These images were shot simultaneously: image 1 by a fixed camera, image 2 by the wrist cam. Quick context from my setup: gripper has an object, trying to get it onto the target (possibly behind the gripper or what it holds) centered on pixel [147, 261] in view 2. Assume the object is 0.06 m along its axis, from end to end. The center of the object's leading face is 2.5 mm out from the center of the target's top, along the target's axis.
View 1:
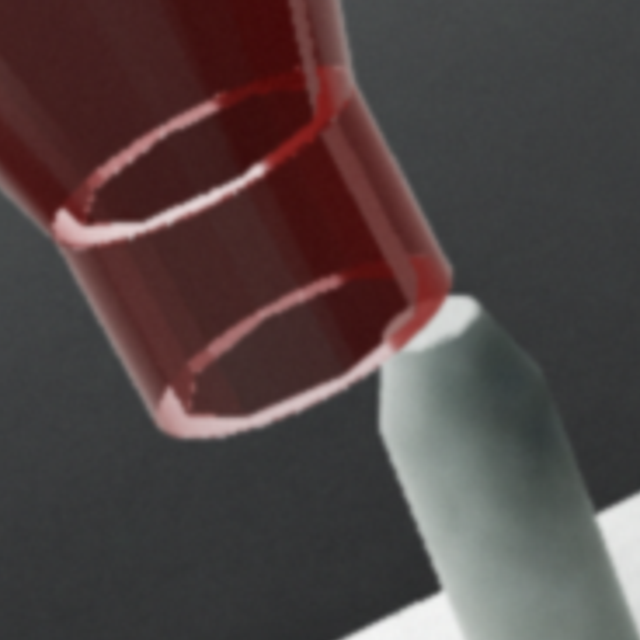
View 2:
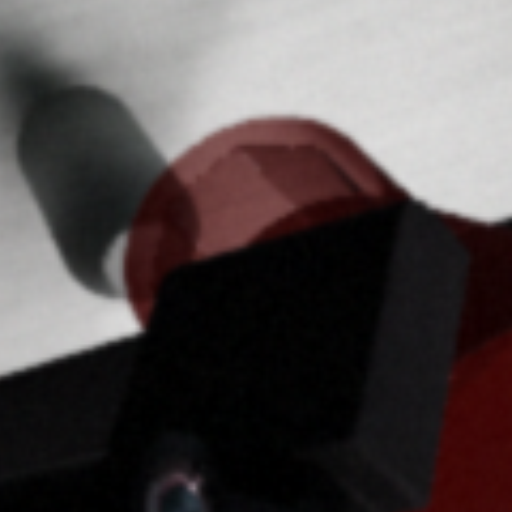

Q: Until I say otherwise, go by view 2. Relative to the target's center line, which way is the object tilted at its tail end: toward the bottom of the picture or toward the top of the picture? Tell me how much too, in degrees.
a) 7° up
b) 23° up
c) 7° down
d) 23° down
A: c
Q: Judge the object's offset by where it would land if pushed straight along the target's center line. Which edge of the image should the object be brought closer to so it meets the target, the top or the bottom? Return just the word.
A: bottom
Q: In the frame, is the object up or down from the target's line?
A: It's up from the line in the frame.
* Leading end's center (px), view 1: [303, 347]
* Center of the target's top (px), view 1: [429, 320]
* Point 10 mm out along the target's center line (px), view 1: [389, 215]
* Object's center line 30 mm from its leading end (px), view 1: [132, 27]
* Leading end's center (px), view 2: [258, 244]
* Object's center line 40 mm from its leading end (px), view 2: [449, 472]
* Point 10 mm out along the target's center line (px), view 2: [170, 301]
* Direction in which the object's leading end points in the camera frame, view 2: [-0.44, -0.34, 0.83]
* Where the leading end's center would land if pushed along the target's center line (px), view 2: [252, 235]
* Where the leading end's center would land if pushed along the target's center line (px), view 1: [314, 373]
